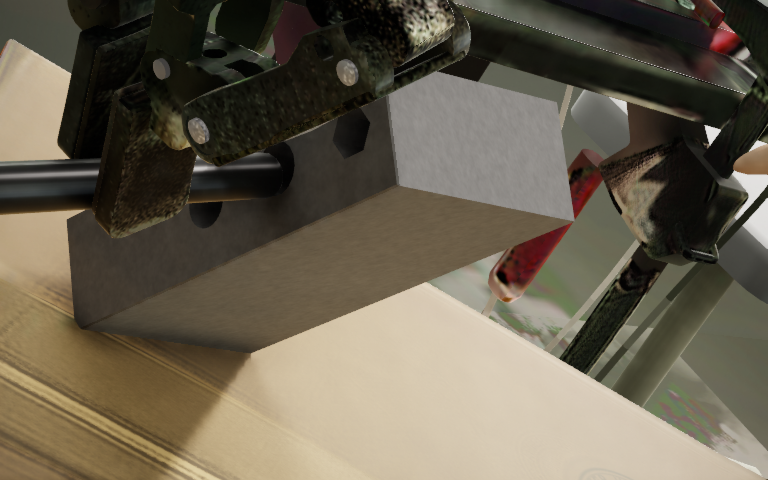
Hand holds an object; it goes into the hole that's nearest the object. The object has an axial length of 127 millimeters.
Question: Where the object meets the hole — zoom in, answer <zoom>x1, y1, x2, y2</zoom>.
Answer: <zoom>120, 50, 330, 260</zoom>
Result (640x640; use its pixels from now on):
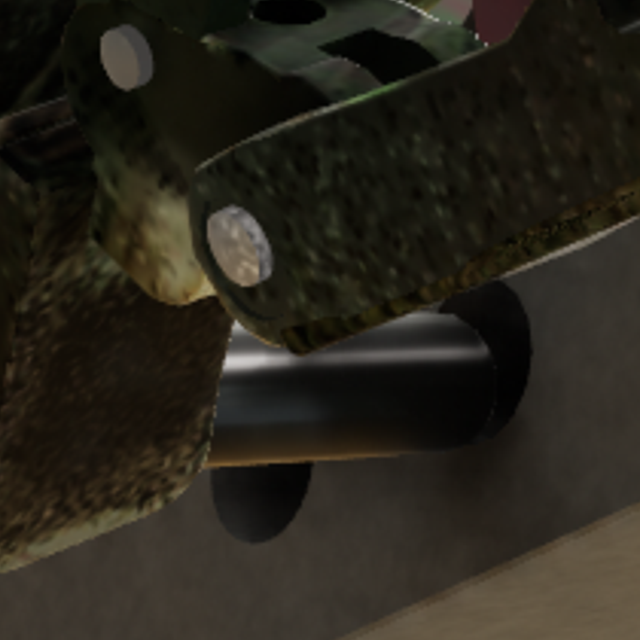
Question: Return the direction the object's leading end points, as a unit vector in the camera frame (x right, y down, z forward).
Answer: [0.55, -0.05, 0.83]
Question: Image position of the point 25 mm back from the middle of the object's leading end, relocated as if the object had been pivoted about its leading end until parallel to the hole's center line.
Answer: [200, 332]
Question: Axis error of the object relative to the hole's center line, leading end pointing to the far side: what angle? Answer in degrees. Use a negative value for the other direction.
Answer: 14.6
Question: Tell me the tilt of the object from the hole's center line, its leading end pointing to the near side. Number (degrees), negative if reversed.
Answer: -14.6
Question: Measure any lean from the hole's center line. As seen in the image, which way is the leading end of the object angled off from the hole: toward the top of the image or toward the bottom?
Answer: top
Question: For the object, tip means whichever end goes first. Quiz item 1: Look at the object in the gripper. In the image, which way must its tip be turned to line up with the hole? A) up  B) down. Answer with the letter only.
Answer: B
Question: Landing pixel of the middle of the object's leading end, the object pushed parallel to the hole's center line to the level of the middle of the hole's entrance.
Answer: [463, 384]
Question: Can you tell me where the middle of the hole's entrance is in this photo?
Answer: [475, 360]
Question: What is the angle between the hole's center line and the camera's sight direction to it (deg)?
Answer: 50.0°
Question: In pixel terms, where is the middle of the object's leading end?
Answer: [452, 382]
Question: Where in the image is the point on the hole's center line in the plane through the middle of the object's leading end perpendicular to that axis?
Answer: [464, 358]
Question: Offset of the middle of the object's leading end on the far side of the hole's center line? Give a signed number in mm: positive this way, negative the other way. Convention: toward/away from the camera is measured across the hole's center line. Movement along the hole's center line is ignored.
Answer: 1
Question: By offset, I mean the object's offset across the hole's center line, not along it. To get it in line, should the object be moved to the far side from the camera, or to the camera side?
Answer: To the camera side, 1 mm.
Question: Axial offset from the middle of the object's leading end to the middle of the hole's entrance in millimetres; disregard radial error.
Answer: 1 mm
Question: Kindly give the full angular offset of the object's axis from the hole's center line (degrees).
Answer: 16.7°
